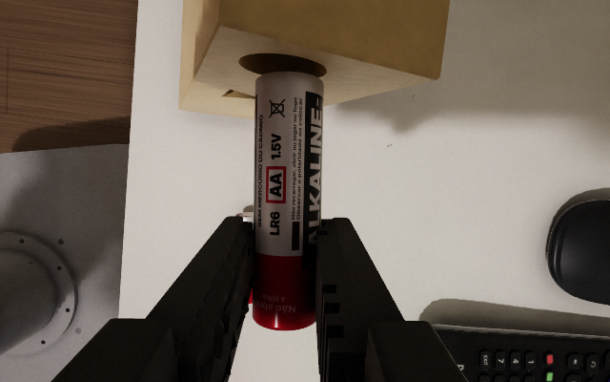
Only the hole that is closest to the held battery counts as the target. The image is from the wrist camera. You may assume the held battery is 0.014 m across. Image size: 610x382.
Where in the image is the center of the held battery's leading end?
x=289, y=80
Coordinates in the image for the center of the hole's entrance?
x=283, y=68
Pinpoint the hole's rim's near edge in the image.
x=283, y=54
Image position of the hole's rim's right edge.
x=326, y=73
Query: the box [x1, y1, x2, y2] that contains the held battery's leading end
[255, 68, 324, 90]
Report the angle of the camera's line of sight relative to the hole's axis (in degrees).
75°
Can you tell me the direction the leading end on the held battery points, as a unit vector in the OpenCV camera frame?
[0.02, -1.00, -0.03]
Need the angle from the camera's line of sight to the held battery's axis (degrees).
73°
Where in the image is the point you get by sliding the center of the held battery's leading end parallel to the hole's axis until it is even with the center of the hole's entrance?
x=290, y=68
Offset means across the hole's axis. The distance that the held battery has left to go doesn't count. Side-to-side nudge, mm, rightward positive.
-1.5 mm
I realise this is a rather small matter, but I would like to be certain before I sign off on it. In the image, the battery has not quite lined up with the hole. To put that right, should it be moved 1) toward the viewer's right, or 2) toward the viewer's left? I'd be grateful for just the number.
2
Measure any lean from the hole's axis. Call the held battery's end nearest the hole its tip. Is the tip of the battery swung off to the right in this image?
No.
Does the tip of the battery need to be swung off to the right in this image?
Yes.
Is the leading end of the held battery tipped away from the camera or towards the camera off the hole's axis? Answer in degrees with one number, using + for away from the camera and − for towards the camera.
5
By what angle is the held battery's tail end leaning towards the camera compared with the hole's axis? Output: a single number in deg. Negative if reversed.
5
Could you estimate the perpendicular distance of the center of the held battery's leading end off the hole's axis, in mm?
1.5 mm
